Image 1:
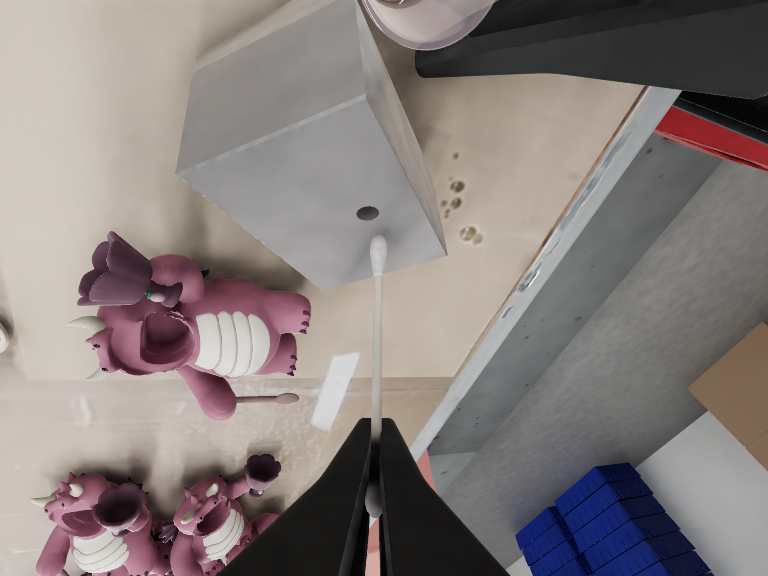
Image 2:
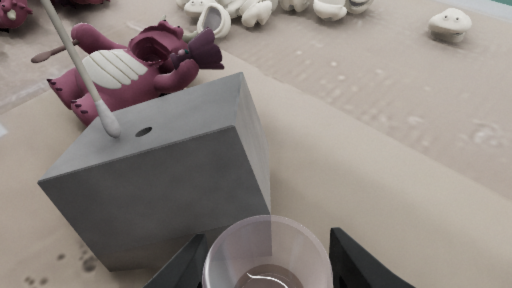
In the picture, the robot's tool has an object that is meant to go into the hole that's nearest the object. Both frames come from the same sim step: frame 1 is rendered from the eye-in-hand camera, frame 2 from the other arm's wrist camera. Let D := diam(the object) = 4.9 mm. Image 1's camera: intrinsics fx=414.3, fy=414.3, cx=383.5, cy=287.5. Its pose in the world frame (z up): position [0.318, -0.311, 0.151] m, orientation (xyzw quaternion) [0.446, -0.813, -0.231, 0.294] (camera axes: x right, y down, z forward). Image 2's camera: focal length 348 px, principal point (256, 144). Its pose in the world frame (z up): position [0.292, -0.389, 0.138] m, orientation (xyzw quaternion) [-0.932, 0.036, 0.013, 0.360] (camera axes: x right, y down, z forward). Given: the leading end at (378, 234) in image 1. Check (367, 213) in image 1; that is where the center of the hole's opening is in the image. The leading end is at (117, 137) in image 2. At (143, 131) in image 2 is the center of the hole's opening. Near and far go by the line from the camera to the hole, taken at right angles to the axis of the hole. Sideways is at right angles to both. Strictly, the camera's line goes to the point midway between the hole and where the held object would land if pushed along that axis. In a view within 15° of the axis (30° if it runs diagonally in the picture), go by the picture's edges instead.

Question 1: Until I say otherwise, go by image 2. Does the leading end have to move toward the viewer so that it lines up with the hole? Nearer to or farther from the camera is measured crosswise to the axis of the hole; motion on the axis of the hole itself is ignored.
yes
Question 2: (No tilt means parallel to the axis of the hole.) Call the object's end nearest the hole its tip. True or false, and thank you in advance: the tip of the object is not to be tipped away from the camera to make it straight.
False
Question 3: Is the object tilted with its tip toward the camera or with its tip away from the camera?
It's tilted 6° with its tip toward the camera.
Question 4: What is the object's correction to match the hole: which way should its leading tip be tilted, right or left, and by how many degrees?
Right, 3 degrees
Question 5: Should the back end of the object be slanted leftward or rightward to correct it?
It should be slanted leftward.
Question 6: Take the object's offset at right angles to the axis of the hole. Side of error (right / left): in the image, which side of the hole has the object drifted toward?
Left
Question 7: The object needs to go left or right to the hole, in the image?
Right
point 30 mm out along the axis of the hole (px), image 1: (378, 314)
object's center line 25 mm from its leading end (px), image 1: (377, 314)
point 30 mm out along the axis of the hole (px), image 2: (96, 47)
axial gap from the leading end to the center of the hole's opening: 0.2 mm
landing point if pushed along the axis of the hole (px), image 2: (118, 138)
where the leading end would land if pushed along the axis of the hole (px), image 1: (378, 233)
